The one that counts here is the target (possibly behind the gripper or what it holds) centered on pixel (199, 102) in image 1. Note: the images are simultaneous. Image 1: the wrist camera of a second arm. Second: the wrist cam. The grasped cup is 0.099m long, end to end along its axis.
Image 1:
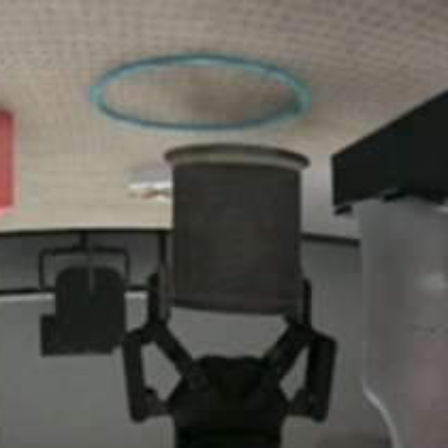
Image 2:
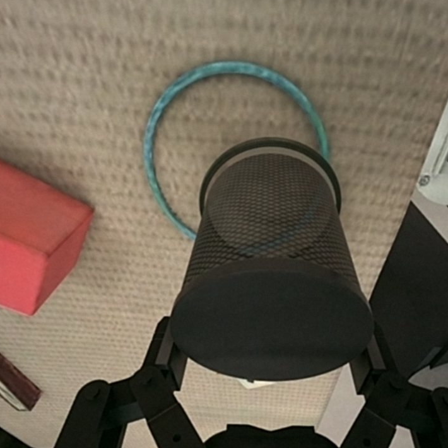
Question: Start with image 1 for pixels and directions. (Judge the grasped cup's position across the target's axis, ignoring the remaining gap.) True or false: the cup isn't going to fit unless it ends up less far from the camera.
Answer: True

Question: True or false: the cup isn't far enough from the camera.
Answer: False

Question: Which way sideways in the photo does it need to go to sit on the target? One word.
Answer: left

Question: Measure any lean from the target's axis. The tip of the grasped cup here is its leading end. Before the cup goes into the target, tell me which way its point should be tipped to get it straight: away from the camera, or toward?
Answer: Away
